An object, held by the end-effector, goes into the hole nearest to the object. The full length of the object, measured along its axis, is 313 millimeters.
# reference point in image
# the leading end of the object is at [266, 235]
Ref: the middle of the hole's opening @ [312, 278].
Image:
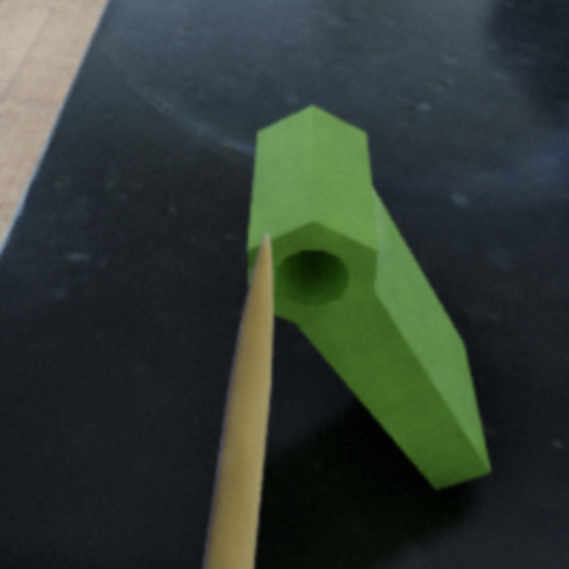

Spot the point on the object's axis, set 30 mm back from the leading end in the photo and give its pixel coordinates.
[245, 453]

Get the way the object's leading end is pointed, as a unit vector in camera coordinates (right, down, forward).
[0.03, -0.65, 0.76]

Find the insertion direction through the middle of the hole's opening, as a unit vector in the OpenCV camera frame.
[0.00, -0.60, 0.80]

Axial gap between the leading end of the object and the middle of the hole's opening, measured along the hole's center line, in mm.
1.4 mm

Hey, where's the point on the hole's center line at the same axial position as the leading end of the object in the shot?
[312, 286]

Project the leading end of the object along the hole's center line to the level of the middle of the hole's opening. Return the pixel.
[267, 227]

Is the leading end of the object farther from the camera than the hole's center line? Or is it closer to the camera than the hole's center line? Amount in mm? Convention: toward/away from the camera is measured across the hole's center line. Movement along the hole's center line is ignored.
Closer, 8.0 mm

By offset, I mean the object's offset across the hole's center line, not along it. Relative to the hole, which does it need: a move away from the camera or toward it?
away

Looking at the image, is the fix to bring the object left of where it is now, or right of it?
The fix is to bring it right.

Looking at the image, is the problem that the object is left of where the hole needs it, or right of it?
It's left of it.

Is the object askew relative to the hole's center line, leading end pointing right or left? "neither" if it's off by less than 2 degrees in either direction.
neither

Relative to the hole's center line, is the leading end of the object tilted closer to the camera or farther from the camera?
Closer

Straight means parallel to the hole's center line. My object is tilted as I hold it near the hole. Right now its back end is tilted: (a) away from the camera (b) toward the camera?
a
